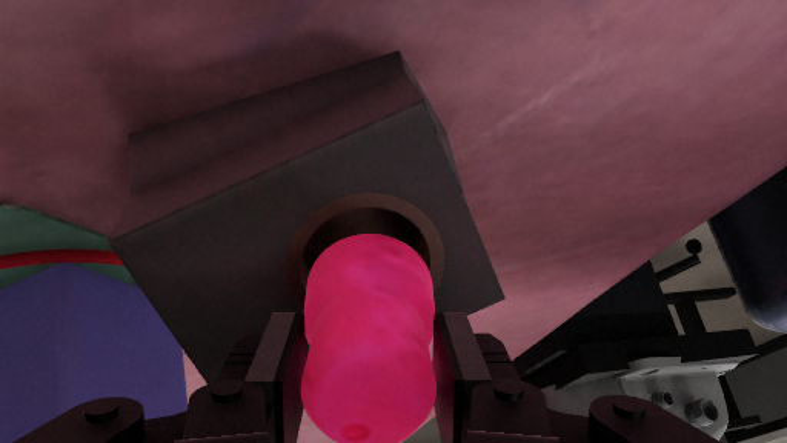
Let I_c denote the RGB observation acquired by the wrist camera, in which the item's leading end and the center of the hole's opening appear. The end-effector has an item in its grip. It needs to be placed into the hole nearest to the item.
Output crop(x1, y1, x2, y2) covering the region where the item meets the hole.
crop(240, 143, 540, 443)
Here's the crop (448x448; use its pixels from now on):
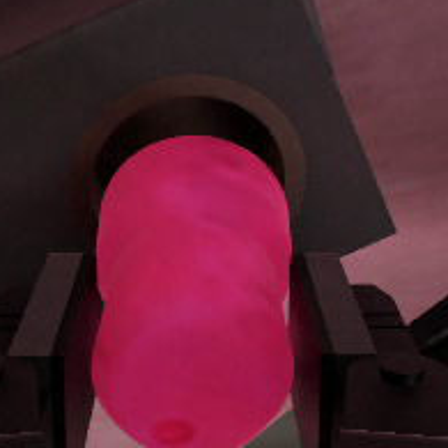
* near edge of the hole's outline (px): [169, 97]
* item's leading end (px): [194, 214]
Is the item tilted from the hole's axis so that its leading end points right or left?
right
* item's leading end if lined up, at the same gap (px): [193, 205]
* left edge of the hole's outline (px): [92, 206]
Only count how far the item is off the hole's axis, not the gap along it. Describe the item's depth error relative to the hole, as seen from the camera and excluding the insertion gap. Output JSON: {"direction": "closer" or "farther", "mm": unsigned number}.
{"direction": "farther", "mm": 1.8}
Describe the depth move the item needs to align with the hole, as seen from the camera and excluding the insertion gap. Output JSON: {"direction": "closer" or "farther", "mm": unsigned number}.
{"direction": "closer", "mm": 1.8}
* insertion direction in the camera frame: [-0.14, -0.42, 0.90]
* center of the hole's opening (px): [188, 184]
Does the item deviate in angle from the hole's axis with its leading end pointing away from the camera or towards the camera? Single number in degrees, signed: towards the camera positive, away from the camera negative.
-1.5
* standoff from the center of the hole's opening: 7.8 mm
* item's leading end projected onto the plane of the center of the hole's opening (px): [189, 193]
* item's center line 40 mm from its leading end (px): [192, 354]
